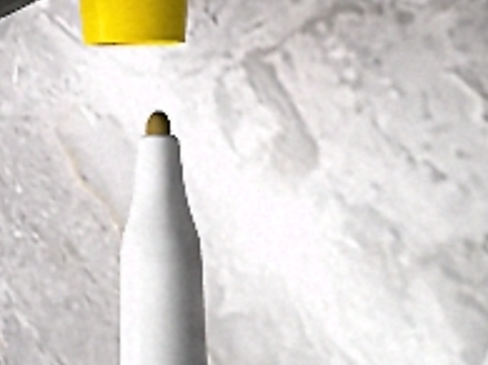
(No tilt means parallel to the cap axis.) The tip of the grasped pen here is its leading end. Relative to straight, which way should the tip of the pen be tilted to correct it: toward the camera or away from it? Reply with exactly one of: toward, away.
toward
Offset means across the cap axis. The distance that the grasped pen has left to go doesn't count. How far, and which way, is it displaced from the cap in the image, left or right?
2.2 mm right
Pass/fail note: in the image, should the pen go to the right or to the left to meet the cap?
To the left
